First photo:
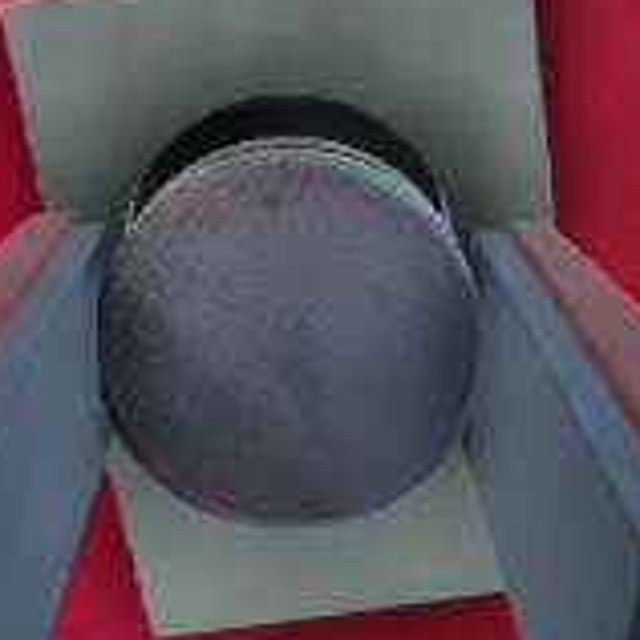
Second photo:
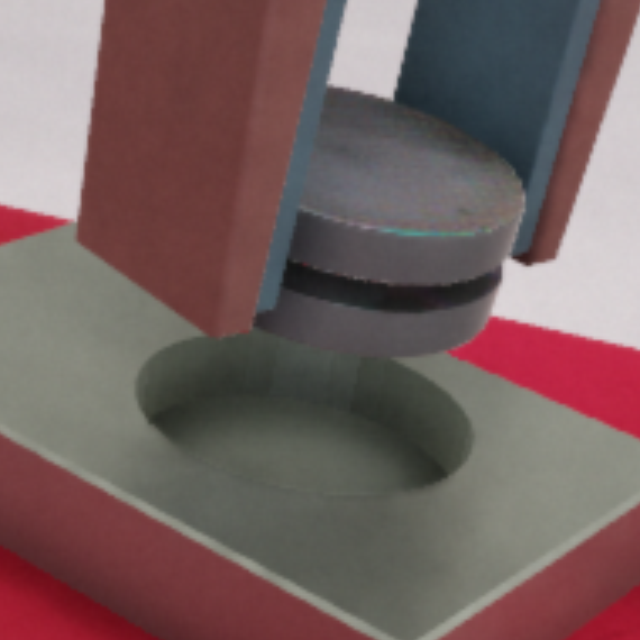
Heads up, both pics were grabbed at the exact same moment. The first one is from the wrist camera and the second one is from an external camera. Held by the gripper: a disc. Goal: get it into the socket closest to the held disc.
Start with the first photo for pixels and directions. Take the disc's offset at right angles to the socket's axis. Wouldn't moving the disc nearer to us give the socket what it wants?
Yes
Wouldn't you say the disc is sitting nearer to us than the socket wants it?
No
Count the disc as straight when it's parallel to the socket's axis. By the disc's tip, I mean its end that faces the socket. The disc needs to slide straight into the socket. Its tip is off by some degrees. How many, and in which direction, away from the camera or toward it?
6 degrees, away from the camera.
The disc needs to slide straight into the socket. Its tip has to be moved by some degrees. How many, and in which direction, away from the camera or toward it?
6 degrees, toward the camera.
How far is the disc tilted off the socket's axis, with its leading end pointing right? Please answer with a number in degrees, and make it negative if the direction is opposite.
1
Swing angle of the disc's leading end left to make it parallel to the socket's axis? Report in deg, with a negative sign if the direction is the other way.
1
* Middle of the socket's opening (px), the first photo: (288, 255)
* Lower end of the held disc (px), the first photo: (289, 312)
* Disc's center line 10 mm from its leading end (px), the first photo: (289, 343)
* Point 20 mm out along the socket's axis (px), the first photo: (289, 326)
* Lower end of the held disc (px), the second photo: (324, 270)
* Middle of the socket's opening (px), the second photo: (304, 407)
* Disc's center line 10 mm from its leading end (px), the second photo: (349, 179)
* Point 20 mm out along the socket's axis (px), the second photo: (338, 223)
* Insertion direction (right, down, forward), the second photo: [-0.15, 0.92, 0.37]
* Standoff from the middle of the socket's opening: 14.7 mm
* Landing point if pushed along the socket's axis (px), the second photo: (300, 404)
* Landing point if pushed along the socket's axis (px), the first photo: (288, 261)
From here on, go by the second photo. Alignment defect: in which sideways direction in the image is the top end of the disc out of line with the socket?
Right
